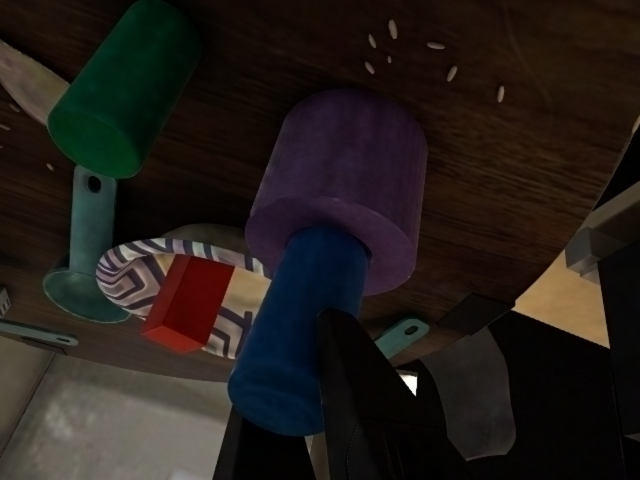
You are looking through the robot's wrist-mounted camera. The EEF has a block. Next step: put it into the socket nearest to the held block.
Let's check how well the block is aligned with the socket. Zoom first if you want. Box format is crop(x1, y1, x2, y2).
crop(190, 100, 570, 480)
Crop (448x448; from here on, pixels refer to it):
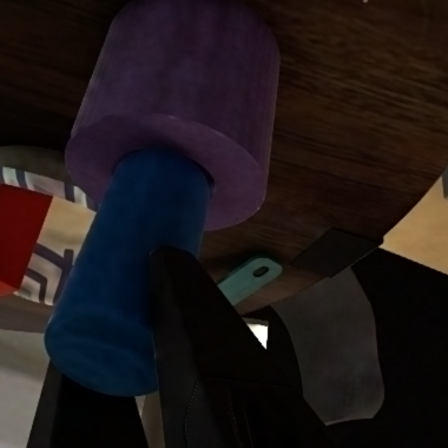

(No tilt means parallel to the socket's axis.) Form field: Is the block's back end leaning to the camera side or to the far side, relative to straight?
The back end leans 20° to the camera side.

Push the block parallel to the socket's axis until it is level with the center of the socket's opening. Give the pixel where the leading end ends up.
(164, 171)

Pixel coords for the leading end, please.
(160, 189)

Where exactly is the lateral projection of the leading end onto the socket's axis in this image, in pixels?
(158, 199)

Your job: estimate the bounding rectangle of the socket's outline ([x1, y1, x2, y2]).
[111, 149, 215, 209]

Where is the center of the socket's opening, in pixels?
(162, 181)

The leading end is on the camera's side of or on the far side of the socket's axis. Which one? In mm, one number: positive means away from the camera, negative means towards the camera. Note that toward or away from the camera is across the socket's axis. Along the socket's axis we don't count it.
-6

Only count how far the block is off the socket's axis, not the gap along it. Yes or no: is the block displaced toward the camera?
Yes

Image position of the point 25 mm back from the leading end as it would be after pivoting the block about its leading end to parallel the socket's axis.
(142, 264)

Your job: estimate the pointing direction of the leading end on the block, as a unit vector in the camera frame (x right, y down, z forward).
[0.19, -0.57, 0.80]
